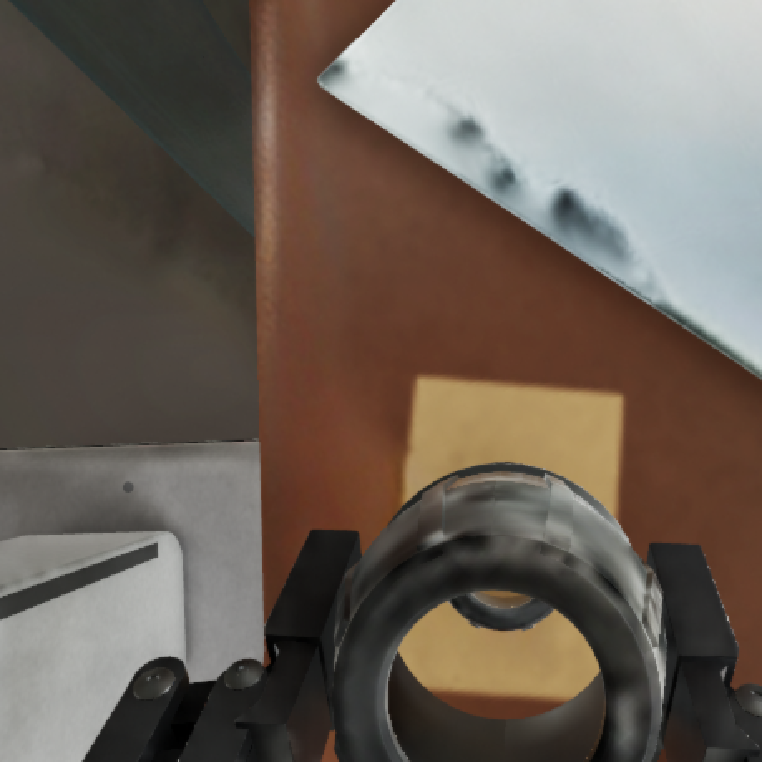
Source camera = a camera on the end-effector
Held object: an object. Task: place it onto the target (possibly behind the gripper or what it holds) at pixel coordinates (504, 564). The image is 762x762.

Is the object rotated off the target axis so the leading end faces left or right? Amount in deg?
Right, 1°
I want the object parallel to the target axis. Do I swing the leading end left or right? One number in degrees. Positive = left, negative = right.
1
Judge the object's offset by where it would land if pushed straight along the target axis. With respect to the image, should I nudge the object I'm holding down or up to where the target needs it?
down
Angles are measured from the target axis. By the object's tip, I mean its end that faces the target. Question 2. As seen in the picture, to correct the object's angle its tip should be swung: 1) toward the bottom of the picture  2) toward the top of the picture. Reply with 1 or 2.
2
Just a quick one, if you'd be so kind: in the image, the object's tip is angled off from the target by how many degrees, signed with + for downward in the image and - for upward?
+2°
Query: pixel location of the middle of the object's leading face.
[503, 600]
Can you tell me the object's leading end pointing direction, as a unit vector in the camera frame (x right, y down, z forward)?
[0.05, 0.03, 1.00]
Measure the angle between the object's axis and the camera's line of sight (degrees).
13°
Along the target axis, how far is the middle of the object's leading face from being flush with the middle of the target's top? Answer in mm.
Unclear from nearly end-on: about 49 to 68 mm. A side view would help.
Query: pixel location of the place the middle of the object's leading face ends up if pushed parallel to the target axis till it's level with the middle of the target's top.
[503, 541]
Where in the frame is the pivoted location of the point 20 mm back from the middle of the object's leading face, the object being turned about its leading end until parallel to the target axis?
[503, 637]
